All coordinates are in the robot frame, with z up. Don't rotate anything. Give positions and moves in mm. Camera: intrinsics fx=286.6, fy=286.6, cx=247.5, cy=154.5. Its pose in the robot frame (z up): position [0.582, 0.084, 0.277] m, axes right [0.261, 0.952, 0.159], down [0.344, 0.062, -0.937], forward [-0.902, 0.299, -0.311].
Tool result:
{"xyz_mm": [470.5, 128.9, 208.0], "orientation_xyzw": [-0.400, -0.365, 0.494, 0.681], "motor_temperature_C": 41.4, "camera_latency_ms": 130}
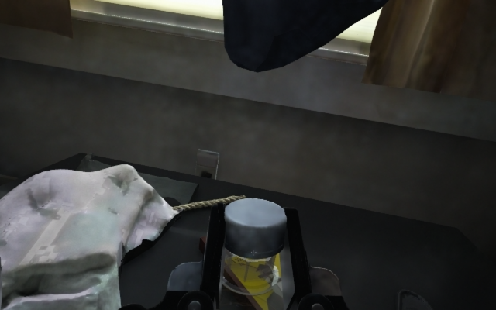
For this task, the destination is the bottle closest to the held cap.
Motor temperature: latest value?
41.4 C

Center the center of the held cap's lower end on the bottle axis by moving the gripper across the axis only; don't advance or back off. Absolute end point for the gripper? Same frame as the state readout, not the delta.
[471.8, 128.1, 208.0]

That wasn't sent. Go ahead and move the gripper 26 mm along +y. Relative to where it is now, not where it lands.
[0.0, 26.0, 0.0]
